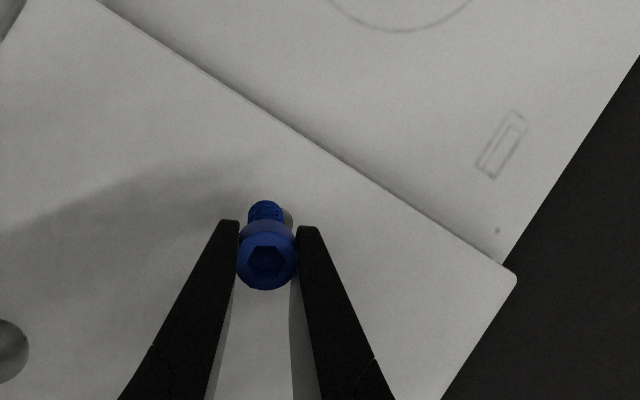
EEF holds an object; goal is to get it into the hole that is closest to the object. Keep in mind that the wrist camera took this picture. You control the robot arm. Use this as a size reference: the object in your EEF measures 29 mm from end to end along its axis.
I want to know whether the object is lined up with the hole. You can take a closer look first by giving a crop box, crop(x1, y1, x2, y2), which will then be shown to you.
crop(170, 80, 370, 280)
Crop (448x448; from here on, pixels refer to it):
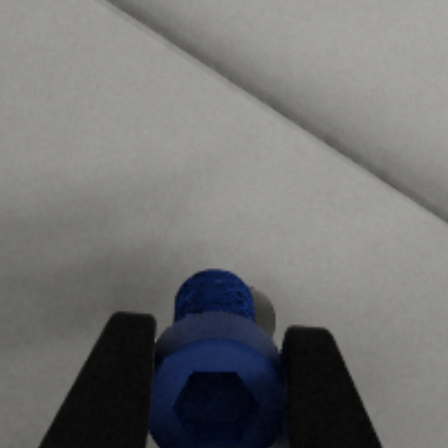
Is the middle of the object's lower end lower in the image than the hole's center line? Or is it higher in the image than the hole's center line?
Higher
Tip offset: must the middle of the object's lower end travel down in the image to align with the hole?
Yes
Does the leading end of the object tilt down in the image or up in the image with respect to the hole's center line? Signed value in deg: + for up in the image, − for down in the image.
+2
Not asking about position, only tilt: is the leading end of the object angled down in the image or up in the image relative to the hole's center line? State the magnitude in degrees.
2° up
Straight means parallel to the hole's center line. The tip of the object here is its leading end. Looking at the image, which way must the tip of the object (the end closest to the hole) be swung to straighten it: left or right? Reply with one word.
left
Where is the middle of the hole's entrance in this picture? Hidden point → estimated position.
[237, 325]
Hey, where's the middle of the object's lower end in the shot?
[213, 304]
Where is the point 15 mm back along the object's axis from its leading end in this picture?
[214, 354]
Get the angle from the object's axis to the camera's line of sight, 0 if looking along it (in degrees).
19
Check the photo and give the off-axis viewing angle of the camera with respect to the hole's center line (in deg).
24
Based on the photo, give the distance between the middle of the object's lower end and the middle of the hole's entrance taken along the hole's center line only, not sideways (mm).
9.9
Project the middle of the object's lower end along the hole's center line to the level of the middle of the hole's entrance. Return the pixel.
[189, 280]
